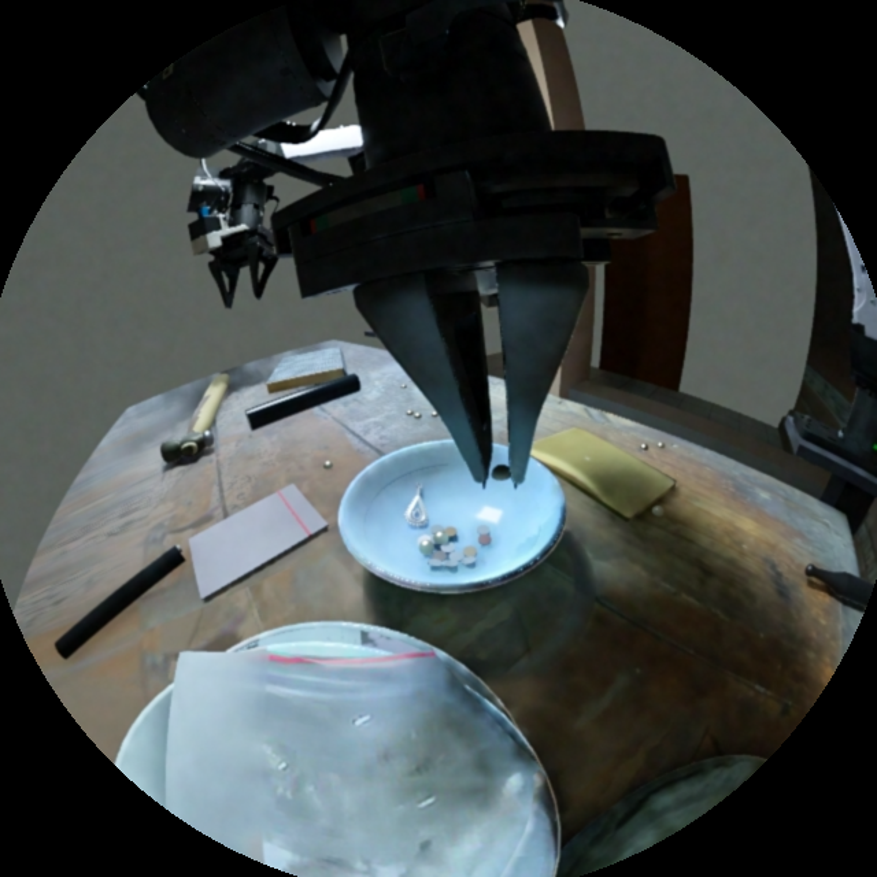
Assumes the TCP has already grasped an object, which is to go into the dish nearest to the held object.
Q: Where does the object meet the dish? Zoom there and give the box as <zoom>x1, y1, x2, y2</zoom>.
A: <zoom>260, 310, 730, 780</zoom>
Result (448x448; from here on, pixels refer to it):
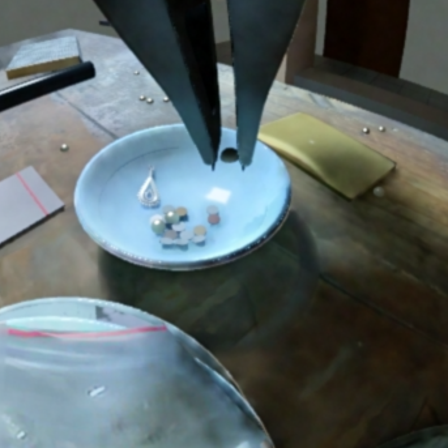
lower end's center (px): (229, 157)
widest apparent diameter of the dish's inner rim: 205 px
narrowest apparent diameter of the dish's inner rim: 132 px
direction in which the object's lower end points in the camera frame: [0.16, 0.87, 0.47]
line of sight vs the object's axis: 54°

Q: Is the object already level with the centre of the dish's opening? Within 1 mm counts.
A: no

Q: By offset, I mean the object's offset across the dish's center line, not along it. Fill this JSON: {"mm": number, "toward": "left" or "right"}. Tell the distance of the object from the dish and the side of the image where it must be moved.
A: {"mm": 19.2, "toward": "left"}

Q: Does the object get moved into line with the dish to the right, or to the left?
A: left

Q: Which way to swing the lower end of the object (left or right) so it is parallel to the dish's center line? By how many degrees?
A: 6° left

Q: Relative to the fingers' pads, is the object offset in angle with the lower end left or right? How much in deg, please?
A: Can't tell exactly from this view: probably between 22° left and 10° right. A closer look or another angle would help.
